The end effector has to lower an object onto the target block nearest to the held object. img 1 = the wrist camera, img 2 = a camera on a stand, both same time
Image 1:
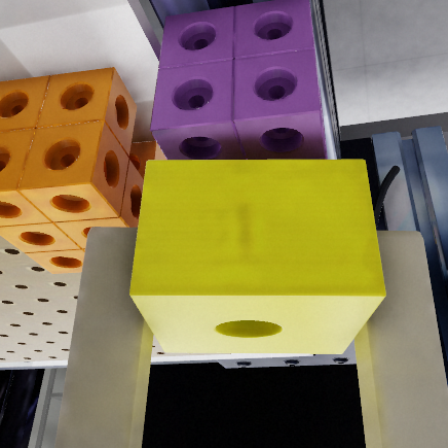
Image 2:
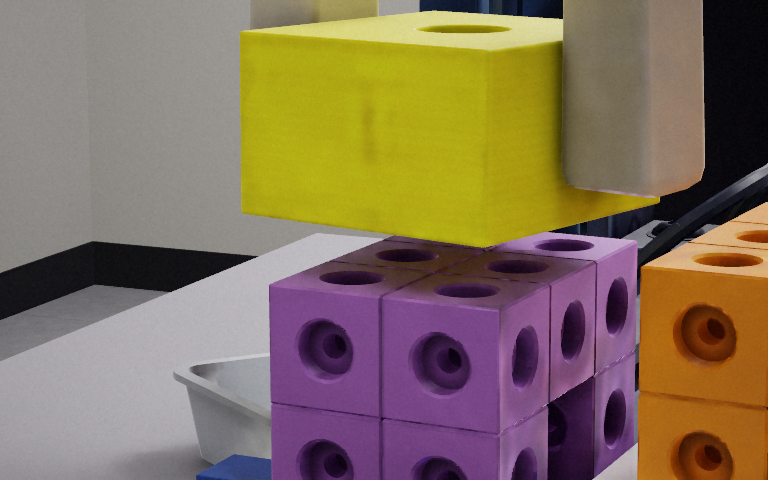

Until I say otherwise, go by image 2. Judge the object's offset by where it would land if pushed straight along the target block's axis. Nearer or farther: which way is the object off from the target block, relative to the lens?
Nearer
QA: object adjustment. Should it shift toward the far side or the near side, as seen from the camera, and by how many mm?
Far side, 2.0 mm
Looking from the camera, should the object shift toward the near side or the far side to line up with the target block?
Far side
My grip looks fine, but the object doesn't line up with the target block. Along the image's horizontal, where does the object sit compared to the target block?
To the left of it.
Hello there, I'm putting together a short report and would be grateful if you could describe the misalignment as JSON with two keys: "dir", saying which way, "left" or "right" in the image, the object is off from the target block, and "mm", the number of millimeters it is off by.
{"dir": "left", "mm": 1.2}
